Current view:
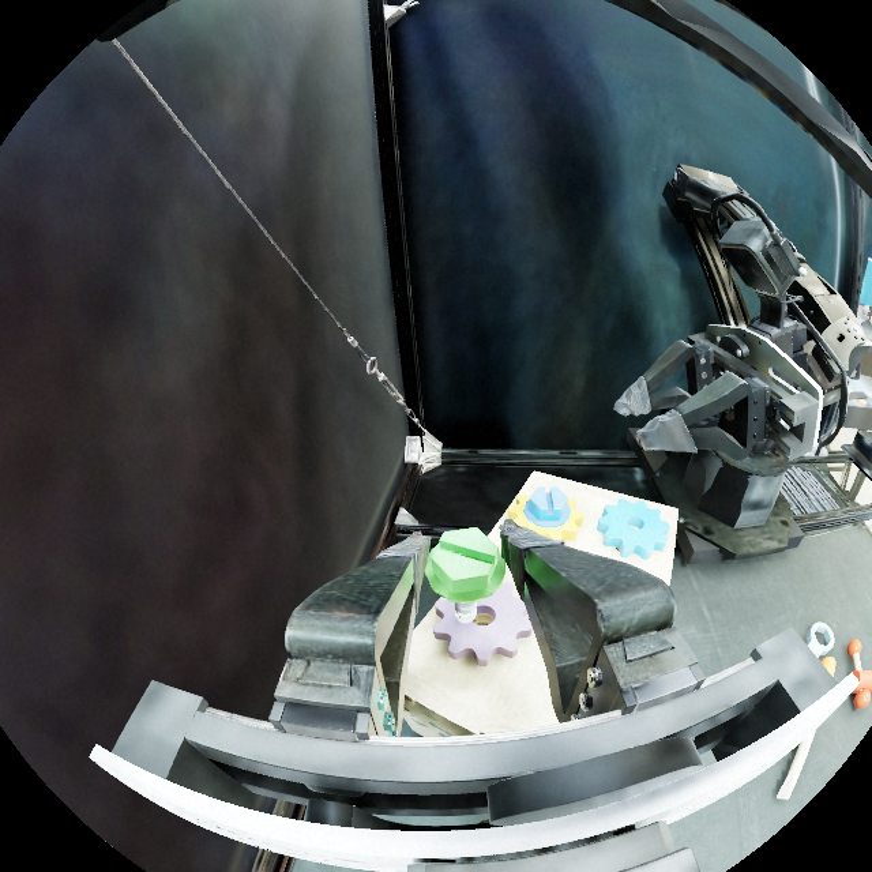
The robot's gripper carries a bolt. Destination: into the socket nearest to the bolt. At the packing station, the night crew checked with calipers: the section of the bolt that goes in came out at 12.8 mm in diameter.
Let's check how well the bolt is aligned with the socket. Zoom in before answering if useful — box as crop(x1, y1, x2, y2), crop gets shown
crop(400, 530, 540, 670)
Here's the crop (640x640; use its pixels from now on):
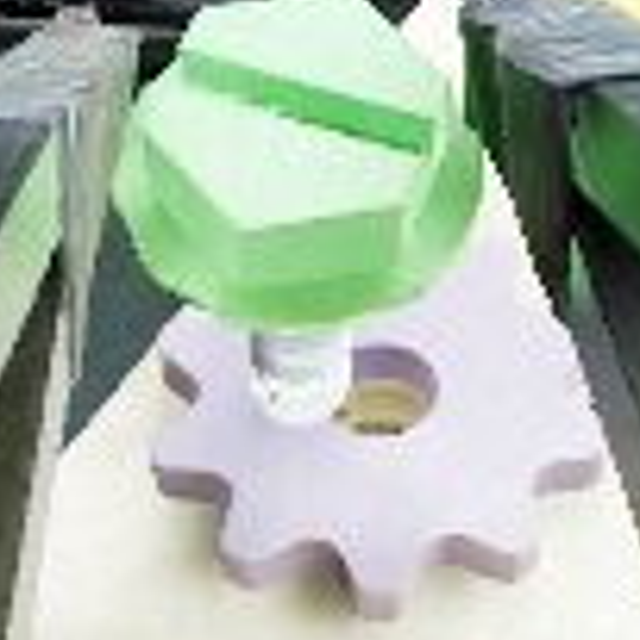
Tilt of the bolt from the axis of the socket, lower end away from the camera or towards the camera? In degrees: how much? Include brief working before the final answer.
If it were straight, the bolt would be seen about 32° from end-on
It's seen about 24° from end-on
Its back end leans 32 - 24 = 8° towards the camera, so its lower end points away from the camera
Answer: 8 degrees away
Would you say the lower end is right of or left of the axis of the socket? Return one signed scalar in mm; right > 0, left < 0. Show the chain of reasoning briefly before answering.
Lower end at [300, 384], socket at [380, 388]
Gap along the axis ≈ 1.4 mm
Pushed straight in, it lands at [301, 391]
Its miss has a component of 79.0 px left
Scale that way ≈ 8.74 px/mm
Offset = 79.0 / 8.74 = 9.0 mm
Answer: -9.0
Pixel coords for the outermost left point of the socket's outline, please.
[321, 390]
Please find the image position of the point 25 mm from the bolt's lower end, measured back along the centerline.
[300, 288]
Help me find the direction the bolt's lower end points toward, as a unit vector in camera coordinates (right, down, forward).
[0.07, 0.79, 0.61]
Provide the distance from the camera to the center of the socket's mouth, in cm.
19.8 cm
